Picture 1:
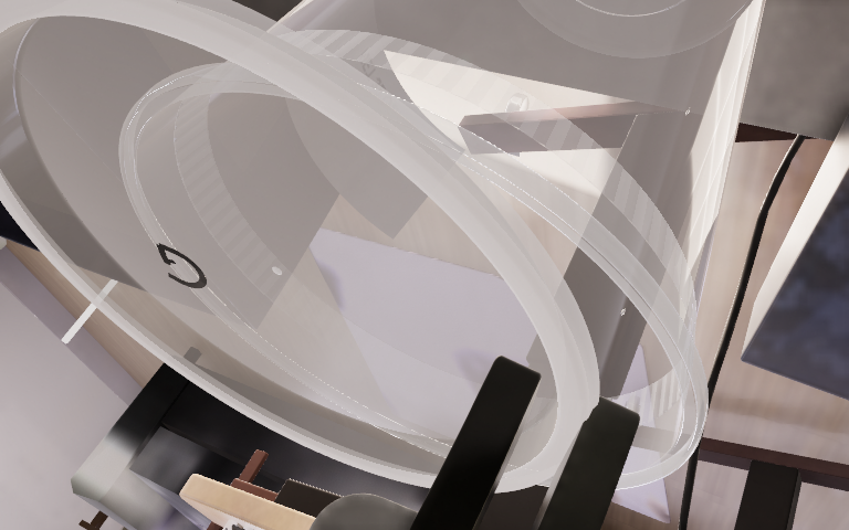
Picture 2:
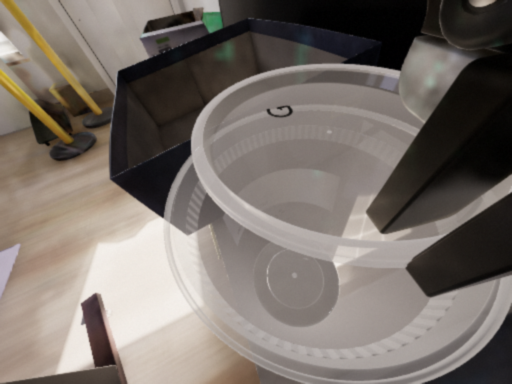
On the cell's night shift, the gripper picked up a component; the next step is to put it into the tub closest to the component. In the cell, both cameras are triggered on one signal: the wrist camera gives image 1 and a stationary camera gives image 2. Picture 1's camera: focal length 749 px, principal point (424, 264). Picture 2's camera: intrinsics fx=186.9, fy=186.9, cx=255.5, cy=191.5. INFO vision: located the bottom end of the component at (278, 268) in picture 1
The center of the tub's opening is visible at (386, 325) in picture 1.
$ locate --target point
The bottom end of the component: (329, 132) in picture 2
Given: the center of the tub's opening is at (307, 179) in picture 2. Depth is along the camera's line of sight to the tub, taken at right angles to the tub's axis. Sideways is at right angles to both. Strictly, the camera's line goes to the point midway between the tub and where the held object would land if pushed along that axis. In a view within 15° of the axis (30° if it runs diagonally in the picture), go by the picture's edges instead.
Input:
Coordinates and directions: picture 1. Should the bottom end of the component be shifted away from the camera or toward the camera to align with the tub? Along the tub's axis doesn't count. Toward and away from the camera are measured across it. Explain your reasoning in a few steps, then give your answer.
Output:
Picture 1: leading end at (278, 268), tub at (386, 325)
Picture 2: leading end at (329, 132), tub at (307, 179)
Let g be the gap along the axis, d the offset away from picture 1's camera, and s the offset to the right in picture 1
s ≈ -21.9 mm
In picture 1 it looks 1.3 mm out along the axis: 0.91 g + 0.4 d + 0.03 s = 1.3
In picture 2 it looks 6.5 mm across the axis (right is positive): -0.99 d + 0.12 s = 6.5
Solving: g = 6.2 mm, d = -9.2 mm
Answer: away

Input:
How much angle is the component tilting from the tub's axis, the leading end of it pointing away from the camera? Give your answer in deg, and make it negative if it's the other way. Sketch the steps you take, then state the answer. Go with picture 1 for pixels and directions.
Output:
If it were straight, the component would be seen about 67° from end-on
It's seen about 64° from end-on
Its tail end leans 67 - 64 = 3° toward the camera, so its leading end points away from the camera
Answer: 3

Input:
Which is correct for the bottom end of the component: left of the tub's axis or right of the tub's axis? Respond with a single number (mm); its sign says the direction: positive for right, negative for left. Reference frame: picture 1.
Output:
-21.9
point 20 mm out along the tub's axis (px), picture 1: (332, 413)
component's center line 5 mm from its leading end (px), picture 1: (262, 290)
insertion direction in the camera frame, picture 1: [0.45, -0.74, 0.49]
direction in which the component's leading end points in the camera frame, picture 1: [0.44, -0.72, 0.54]
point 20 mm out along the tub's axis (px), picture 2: (313, 137)
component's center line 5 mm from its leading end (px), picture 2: (332, 122)
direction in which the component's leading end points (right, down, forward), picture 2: [0.07, 0.62, 0.78]
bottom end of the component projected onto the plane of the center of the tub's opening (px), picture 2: (326, 144)
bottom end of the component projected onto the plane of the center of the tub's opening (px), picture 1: (298, 242)

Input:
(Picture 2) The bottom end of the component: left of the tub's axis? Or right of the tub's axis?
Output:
right
